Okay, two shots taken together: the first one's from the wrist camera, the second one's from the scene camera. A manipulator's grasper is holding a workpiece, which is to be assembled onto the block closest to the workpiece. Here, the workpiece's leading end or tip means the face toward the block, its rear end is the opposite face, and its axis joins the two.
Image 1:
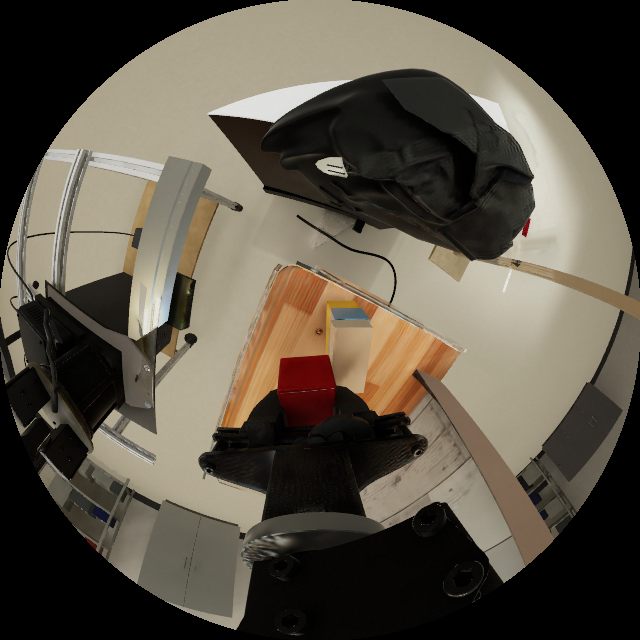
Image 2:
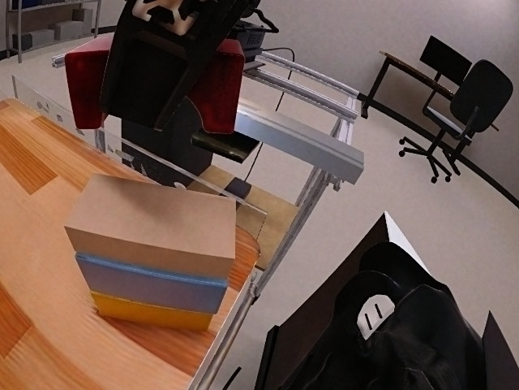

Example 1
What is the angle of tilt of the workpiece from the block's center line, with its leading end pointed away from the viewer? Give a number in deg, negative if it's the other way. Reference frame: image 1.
-6

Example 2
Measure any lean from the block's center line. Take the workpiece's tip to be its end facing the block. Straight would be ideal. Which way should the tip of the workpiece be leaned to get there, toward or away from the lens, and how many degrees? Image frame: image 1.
Away from the lens, 6°

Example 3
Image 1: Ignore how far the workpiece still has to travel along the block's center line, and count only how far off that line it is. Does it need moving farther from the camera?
No.

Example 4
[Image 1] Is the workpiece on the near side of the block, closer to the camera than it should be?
No

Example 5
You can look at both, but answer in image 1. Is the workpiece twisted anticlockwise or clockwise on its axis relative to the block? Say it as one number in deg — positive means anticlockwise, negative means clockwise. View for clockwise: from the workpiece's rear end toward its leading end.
+5
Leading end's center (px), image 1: (308, 390)
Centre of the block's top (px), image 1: (350, 363)
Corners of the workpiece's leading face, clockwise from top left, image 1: (279, 357), (329, 352), (331, 415), (292, 419)
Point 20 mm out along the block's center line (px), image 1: (355, 379)
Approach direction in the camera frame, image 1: [-0.07, -0.35, 0.93]
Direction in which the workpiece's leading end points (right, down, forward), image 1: [-0.08, -0.45, 0.89]
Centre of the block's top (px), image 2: (153, 211)
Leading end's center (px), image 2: (157, 113)
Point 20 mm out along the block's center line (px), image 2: (154, 165)
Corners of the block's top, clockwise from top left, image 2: (93, 171), (236, 197), (236, 259), (62, 225)
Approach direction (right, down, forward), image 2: [-0.28, 0.72, 0.63]
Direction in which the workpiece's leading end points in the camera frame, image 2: [-0.19, 0.72, 0.66]
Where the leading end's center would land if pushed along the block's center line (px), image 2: (154, 155)
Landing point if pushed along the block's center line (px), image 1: (307, 373)
